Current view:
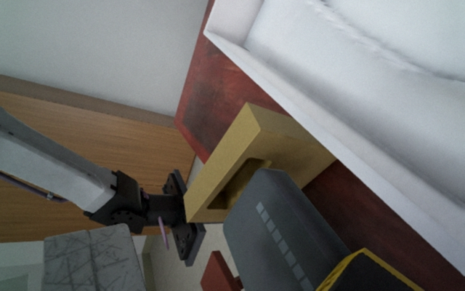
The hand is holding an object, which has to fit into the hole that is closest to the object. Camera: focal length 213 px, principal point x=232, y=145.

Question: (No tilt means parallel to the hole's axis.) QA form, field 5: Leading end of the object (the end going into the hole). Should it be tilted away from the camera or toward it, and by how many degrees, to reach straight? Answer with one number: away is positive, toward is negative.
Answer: -7°
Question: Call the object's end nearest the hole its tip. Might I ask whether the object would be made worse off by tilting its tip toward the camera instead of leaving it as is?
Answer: No
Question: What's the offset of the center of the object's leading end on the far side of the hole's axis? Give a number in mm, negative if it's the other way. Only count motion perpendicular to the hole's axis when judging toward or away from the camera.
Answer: +2.8
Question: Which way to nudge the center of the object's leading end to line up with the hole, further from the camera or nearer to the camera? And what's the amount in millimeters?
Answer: 2.8 mm nearer
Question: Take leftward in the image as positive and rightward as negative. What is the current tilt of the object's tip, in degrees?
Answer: 8°
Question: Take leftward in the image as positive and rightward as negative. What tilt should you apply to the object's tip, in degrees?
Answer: -8°
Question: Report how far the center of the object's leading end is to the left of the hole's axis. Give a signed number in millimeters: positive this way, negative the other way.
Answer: -6.8
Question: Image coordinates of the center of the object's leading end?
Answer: x=249, y=197
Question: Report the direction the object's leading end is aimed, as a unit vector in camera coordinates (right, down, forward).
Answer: [-0.36, -0.59, 0.72]
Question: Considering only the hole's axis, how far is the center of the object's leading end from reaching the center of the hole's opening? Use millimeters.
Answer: 10.8 mm
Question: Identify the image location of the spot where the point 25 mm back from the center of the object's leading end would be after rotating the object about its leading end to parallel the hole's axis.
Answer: x=260, y=227
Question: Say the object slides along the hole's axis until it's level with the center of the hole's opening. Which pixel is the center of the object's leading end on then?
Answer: x=245, y=185
